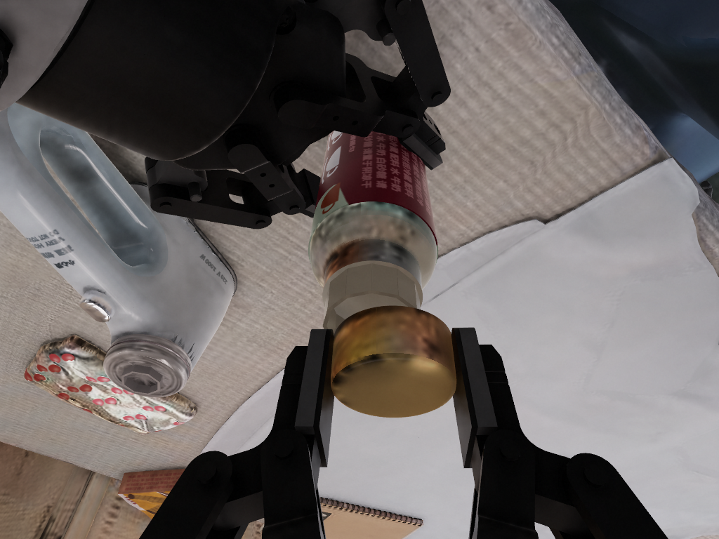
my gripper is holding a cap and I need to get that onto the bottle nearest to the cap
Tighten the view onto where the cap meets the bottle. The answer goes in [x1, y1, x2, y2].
[290, 240, 560, 510]
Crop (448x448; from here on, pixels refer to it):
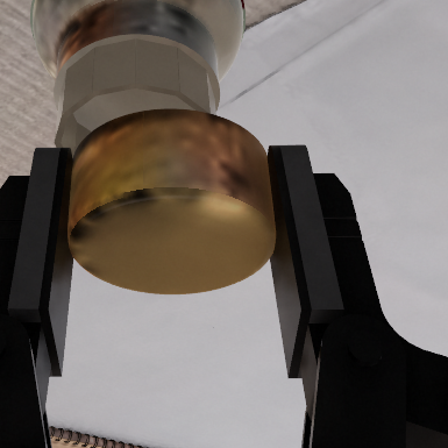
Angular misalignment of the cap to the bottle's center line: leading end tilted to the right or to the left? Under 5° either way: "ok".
ok
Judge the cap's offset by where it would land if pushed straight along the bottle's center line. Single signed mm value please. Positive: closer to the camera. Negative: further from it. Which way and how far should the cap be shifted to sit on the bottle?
1.9
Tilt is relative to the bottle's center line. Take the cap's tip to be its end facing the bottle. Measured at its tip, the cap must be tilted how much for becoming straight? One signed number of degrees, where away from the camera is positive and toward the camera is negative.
+5°
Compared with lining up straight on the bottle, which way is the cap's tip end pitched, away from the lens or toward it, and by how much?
Toward the lens, 5°
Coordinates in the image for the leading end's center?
[169, 169]
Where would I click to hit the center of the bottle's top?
[136, 142]
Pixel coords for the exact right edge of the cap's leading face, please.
[268, 169]
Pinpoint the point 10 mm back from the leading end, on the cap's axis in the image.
[170, 211]
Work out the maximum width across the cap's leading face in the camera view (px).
196
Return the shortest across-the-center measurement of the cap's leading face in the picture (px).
113
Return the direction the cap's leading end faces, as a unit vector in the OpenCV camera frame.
[0.03, -0.73, 0.69]
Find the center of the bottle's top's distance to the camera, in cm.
16.3 cm
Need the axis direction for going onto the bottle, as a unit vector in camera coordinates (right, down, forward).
[0.02, -0.66, 0.75]
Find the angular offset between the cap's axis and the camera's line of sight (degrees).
56
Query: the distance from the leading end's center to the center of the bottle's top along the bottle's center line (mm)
5.7
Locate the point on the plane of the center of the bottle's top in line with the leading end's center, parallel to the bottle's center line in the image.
[168, 148]
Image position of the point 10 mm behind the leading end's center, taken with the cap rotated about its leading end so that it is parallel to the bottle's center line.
[171, 208]
